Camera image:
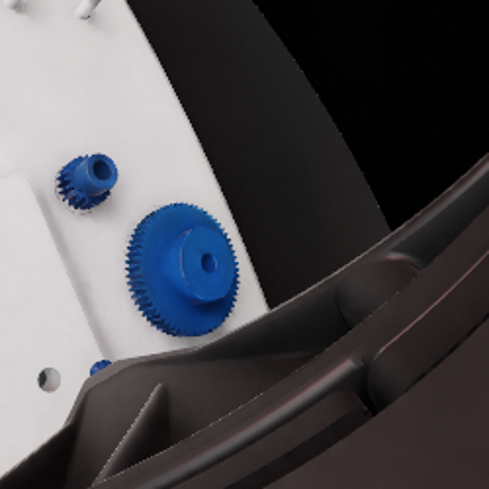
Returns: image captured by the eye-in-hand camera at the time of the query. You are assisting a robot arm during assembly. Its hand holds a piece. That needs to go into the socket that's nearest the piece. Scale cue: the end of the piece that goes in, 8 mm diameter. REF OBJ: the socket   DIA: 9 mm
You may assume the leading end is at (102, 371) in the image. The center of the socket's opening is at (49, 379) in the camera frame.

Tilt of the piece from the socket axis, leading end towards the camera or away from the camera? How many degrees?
Hard to tell from this view: probably between 5° away and 55° away. A closer look or another angle would help.
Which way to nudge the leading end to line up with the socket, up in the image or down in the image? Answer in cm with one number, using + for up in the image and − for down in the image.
-0.47
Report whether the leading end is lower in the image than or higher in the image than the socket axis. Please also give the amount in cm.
Higher, 0.47 cm
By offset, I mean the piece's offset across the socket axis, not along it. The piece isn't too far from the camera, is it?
Yes, it is.
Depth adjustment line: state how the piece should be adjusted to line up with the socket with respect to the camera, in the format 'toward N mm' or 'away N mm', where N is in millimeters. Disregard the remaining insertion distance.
toward 4.6 mm
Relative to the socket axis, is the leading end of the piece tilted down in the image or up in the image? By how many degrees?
Unclear from this view: probably between 38° up and 12° down. A closer look or another angle would help.
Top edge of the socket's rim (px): (51, 367)
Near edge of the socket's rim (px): (38, 378)
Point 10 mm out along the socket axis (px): (61, 381)
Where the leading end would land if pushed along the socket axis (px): (63, 368)
